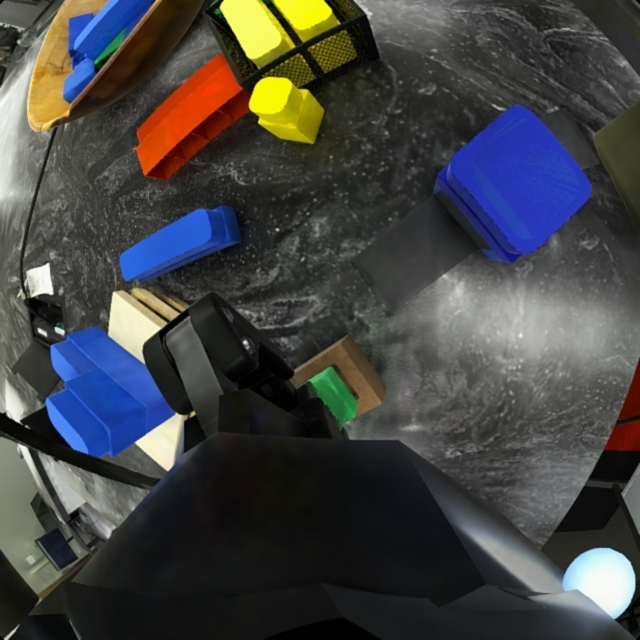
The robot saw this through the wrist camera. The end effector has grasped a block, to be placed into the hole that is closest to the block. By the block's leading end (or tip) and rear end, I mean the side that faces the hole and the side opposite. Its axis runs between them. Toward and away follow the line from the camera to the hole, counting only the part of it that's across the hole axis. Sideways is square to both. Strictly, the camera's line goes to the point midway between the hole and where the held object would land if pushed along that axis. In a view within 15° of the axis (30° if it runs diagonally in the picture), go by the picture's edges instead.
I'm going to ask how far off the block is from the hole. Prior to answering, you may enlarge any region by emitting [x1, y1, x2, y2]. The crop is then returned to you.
[230, 290, 410, 470]
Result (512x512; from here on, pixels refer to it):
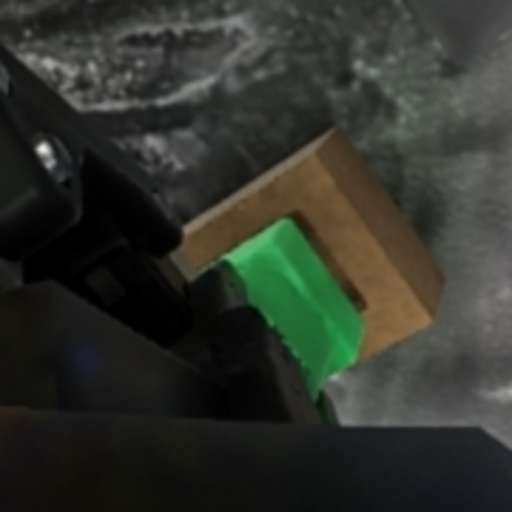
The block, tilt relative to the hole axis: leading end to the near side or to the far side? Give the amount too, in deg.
6° to the far side
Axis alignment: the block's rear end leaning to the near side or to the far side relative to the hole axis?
Near side
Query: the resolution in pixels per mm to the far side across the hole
3.1
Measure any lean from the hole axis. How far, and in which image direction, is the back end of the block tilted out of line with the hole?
2° to the right
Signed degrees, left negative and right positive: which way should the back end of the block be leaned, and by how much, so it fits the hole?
-2°
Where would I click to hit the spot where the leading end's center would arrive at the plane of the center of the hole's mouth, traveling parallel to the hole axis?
[257, 285]
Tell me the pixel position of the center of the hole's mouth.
[240, 312]
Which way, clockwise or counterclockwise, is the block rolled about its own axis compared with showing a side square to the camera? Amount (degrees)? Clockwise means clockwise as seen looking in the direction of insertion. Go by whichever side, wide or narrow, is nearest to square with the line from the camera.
24° clockwise
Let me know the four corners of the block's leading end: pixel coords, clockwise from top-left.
[85, 340], [288, 214], [367, 325], [159, 437]
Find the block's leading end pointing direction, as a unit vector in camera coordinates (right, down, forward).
[0.22, -0.15, 0.96]
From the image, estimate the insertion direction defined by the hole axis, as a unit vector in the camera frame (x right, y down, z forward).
[0.31, -0.21, 0.93]
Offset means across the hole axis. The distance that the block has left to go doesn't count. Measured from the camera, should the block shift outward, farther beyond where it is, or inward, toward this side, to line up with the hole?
Outward
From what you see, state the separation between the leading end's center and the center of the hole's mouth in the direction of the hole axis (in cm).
2.88
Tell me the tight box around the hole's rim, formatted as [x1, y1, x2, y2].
[124, 207, 370, 401]
